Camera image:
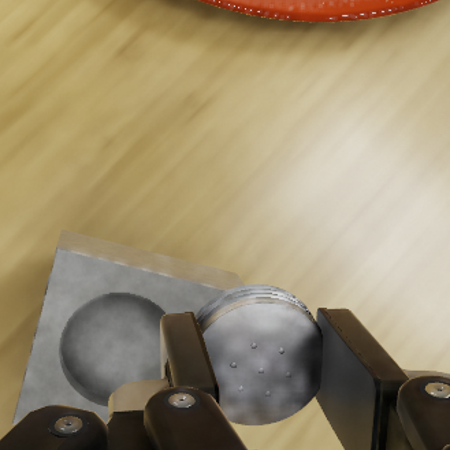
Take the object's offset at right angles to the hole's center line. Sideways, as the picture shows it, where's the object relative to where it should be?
Too far right
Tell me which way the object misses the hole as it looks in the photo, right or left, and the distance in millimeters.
Right, 31.6 millimeters
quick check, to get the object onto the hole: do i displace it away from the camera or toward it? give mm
away from the camera, 4.7 mm
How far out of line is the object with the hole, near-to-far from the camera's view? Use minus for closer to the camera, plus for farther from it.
-4.7 mm
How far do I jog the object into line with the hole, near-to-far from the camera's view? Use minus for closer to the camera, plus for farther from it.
+4.7 mm
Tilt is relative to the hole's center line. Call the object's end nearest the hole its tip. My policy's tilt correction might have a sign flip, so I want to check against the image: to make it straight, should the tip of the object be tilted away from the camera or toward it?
The tip should be tilted away from the camera.
